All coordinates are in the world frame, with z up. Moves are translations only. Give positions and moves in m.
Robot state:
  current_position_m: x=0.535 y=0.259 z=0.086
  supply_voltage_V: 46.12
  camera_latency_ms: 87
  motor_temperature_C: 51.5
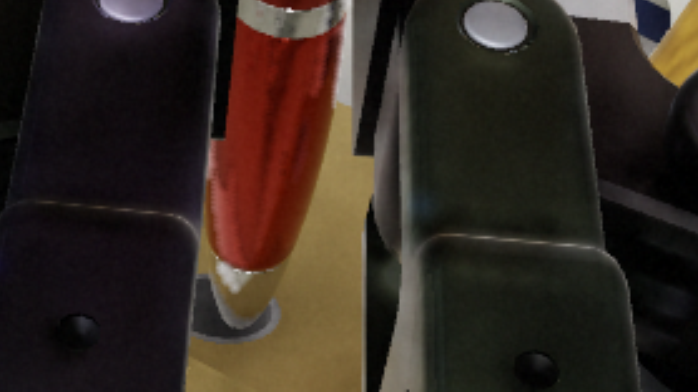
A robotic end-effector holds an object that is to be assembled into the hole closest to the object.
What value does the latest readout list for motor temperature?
51.5 C
